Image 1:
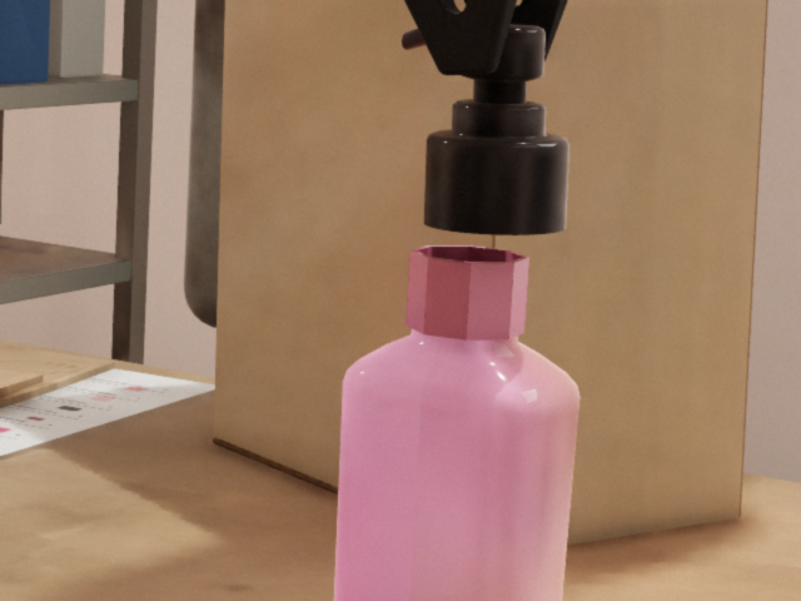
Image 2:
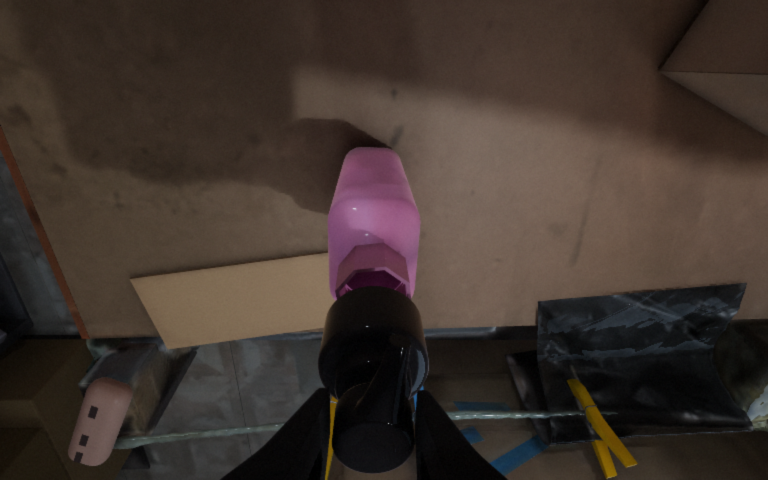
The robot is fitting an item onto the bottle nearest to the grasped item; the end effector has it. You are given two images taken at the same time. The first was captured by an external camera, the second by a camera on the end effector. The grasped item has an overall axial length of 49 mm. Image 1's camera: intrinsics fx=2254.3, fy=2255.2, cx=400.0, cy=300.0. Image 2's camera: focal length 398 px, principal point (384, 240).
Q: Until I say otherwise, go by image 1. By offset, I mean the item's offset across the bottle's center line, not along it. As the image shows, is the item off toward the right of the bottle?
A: Yes
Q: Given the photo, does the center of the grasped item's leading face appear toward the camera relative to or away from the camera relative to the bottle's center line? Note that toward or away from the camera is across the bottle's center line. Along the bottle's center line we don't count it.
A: toward
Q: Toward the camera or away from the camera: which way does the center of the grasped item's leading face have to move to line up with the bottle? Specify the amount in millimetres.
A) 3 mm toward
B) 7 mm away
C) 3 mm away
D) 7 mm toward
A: C
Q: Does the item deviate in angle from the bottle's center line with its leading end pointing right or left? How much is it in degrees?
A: 1 degree right
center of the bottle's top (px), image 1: (469, 253)
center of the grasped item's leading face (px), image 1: (494, 225)
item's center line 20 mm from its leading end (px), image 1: (497, 144)
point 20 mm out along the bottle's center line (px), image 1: (474, 174)
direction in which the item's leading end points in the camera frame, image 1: [-0.03, 0.99, 0.17]
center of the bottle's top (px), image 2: (373, 299)
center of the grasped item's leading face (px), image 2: (373, 327)
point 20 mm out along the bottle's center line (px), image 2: (374, 335)
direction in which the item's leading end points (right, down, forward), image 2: [-0.02, -0.42, 0.91]
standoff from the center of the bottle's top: 8 mm
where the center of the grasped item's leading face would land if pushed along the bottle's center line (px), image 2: (373, 314)
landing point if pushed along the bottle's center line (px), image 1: (492, 257)
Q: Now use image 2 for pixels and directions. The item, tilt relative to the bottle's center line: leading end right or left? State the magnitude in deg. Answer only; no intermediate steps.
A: 1 degree right
